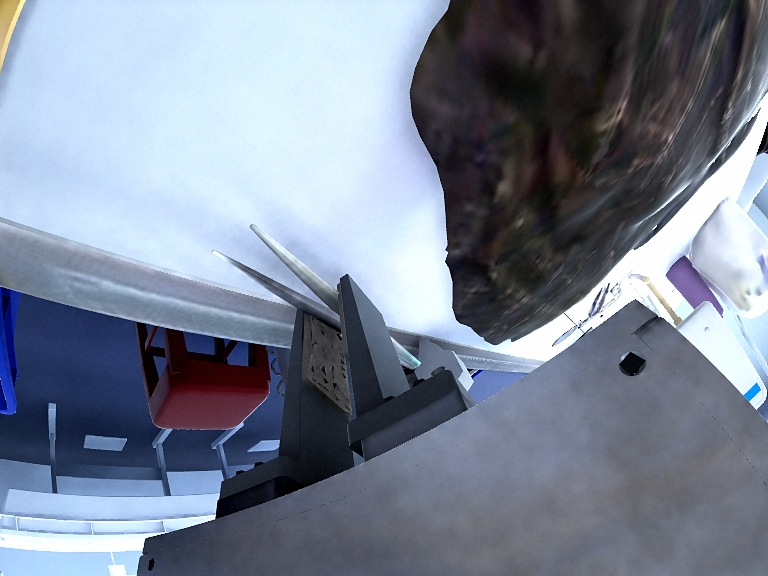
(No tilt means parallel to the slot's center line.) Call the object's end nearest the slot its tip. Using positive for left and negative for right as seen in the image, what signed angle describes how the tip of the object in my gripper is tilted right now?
-4°

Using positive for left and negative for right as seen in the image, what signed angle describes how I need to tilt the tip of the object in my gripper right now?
4°

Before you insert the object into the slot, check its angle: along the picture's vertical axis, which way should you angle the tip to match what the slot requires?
Up

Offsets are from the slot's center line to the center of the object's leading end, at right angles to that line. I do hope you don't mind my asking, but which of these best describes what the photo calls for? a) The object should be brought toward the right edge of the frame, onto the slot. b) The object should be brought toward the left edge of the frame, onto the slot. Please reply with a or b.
a

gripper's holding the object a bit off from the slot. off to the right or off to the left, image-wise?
to the left

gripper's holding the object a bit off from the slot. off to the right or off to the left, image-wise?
to the left
